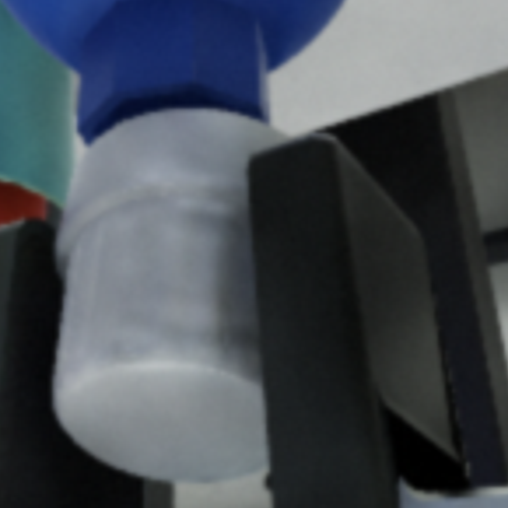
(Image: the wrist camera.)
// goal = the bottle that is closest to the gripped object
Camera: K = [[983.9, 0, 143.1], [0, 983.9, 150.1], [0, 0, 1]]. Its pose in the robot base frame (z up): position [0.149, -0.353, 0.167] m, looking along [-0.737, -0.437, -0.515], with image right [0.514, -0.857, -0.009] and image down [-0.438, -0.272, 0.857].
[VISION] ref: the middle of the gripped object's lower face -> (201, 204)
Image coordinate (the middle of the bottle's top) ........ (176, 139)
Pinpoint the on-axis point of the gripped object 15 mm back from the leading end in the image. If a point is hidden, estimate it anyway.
(183, 335)

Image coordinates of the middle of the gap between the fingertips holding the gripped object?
(194, 235)

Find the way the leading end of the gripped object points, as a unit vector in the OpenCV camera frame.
[0.14, -0.68, 0.72]

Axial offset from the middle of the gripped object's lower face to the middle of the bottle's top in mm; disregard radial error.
8.3 mm

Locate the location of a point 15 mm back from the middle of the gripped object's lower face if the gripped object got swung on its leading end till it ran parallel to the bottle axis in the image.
(205, 358)

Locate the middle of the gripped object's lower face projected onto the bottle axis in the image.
(176, 212)

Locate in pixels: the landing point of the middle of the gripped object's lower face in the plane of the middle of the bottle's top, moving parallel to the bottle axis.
(199, 129)

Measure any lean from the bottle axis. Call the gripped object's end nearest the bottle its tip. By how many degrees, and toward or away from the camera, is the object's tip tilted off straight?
16 degrees, away from the camera.

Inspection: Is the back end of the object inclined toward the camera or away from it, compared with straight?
The back end is inclined 16° toward the camera.

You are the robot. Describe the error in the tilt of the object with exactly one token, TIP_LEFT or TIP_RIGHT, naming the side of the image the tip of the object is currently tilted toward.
TIP_RIGHT

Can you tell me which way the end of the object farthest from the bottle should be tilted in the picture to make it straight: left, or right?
Right

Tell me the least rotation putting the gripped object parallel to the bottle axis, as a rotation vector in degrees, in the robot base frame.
[14, -9, 0]

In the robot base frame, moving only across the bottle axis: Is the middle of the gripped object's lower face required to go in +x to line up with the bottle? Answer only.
no

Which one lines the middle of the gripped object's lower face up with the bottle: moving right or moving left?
left

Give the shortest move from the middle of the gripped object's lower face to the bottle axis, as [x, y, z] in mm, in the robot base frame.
[-2.7, 1.0, 0.0]

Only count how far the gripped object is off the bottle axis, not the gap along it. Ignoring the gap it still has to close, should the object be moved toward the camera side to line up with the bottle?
No

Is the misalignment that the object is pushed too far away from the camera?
No

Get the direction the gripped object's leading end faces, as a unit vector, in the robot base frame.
[-0.16, -0.25, -0.96]

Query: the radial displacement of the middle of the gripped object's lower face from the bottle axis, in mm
2.9
